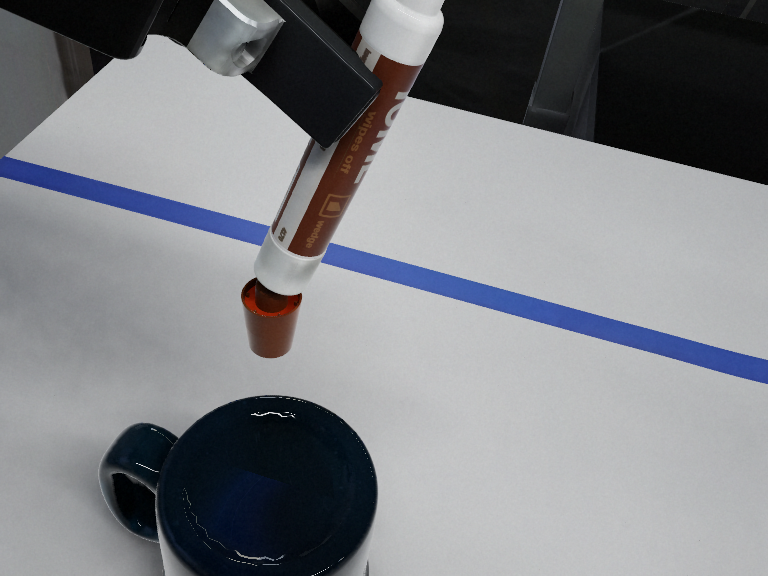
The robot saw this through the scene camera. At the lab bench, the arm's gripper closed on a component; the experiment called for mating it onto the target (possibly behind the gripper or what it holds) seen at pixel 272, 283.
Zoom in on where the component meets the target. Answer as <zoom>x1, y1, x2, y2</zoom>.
<zoom>220, 190, 380, 350</zoom>
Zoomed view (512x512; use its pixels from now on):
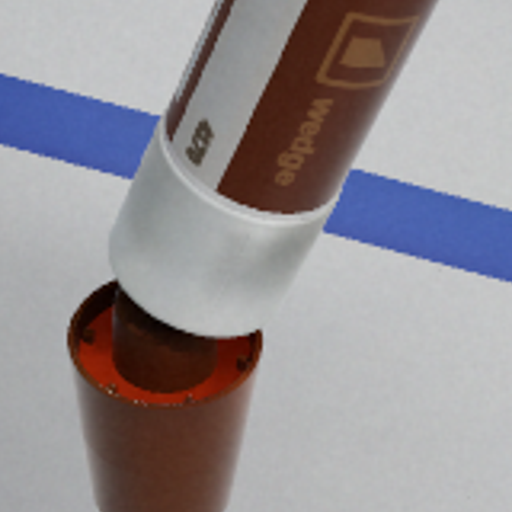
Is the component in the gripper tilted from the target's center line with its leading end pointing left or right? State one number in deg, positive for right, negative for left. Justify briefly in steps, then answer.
Leading end at (196, 269)
30 mm back along its center line: (307, 40)
If it were straight, that would be at (204, 23)
The difference has a component of 103.5 px right
At about 11.54 px/mm, that's 103.5 / 11.54 = 9.0 mm
Its top leans asin(9.0 / 30) = 17° that way, so its leading end points left
=> -17
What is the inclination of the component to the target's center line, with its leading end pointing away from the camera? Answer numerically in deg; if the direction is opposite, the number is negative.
0
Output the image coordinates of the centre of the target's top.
(166, 298)
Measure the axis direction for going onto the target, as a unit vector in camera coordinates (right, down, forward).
[-0.12, 0.70, 0.71]
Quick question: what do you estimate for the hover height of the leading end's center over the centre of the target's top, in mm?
3.2 mm
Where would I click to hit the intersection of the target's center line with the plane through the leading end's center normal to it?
(167, 274)
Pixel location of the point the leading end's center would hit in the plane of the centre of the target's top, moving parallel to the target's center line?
(195, 292)
